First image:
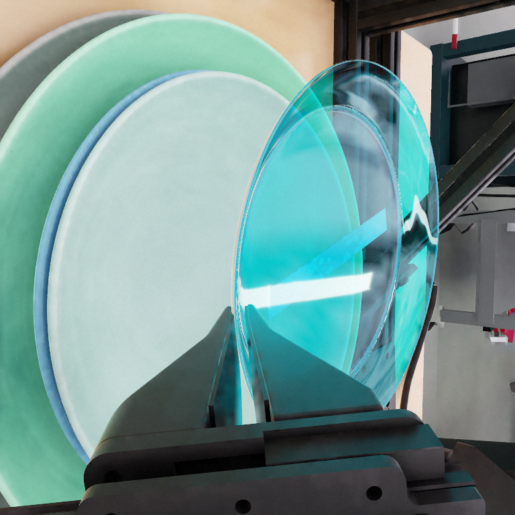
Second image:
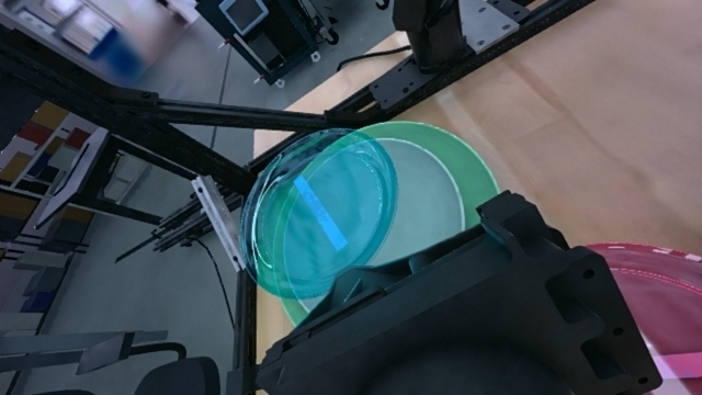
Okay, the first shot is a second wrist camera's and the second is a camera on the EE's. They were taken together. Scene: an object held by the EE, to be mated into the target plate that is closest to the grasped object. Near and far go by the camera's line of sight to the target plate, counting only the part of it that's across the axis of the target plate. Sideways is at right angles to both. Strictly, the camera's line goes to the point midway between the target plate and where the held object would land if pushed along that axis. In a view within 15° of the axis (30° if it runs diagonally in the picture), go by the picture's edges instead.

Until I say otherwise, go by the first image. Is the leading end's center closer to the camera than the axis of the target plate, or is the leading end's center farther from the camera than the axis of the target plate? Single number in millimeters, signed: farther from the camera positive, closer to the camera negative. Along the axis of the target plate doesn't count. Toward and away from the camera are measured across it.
6.4

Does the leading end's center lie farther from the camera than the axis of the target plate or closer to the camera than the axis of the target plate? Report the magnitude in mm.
farther, 6.4 mm

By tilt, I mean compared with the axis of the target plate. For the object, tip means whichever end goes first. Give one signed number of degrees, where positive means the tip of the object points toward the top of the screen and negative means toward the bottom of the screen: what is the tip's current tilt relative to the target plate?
5

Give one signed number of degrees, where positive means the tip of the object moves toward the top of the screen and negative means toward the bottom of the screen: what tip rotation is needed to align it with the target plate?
-5

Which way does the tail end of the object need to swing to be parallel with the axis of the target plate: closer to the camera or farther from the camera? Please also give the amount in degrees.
0 degrees

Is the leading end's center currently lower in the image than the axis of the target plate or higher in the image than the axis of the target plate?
higher

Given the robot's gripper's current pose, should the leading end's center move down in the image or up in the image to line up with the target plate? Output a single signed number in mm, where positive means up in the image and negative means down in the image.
-17.7
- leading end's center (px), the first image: (333, 257)
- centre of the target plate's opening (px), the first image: (246, 290)
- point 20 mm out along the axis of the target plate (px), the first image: (280, 293)
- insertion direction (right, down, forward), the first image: [-0.78, -0.04, 0.63]
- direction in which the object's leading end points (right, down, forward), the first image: [-0.77, -0.12, 0.63]
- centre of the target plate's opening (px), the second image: (356, 222)
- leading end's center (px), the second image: (317, 207)
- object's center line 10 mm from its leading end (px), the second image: (311, 203)
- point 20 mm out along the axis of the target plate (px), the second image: (347, 216)
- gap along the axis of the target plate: 42.2 mm
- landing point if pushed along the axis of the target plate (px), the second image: (341, 221)
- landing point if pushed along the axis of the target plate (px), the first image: (257, 253)
